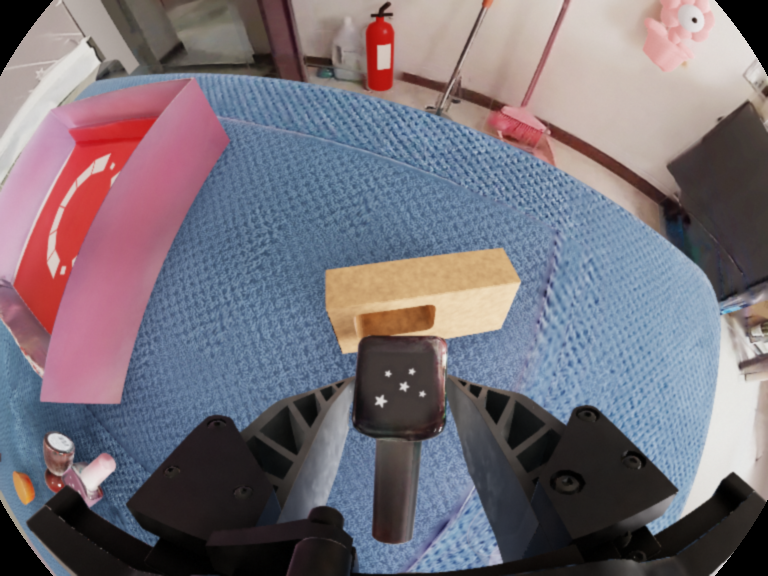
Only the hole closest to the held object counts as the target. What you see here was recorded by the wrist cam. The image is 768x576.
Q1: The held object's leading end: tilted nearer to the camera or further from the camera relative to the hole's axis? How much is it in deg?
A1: 14° nearer
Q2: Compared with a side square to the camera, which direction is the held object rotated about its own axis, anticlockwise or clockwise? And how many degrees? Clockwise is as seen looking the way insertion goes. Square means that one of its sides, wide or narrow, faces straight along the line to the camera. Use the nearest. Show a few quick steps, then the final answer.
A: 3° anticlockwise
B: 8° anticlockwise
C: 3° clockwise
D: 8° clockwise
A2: Across its leading end, its midline runs from (364, 341) to (445, 341)
Square to the camera, that would run from (363, 339) to (445, 343)
So it's rolled about 8° anticlockwise
So: B
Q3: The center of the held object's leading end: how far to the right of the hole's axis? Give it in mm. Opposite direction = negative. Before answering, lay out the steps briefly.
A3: Leading end at (404, 341), hole at (395, 322)
Gap along the axis ≈ 12.4 mm
Pushed straight in, it lands at (399, 316)
Its miss has a component of 5.2 px to the right
Scale that way ≈ 2.34 px/mm
Offset = 5.2 / 2.34 = 2.2 mm
So: 2.2
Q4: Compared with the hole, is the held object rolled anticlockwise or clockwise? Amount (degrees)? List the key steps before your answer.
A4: Across its leading end, its midline runs from (364, 341) to (445, 341)
Matched to the hole, that would run from (363, 339) to (445, 343)
So it's rolled about 8° anticlockwise
So: 8° anticlockwise
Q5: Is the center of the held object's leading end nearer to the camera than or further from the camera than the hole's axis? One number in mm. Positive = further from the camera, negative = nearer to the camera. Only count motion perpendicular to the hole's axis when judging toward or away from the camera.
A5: -4.2
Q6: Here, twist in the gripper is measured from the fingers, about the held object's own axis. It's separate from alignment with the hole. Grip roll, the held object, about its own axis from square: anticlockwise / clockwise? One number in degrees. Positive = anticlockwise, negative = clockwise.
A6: 8
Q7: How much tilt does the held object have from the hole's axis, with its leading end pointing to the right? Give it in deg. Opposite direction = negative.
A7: 13
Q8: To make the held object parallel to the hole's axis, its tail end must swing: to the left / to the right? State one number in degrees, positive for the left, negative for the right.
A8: -13
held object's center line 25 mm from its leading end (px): (401, 404)
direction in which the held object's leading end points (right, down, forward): [0.06, -0.90, 0.43]
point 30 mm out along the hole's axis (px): (406, 387)
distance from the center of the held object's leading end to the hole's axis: 4.7 mm
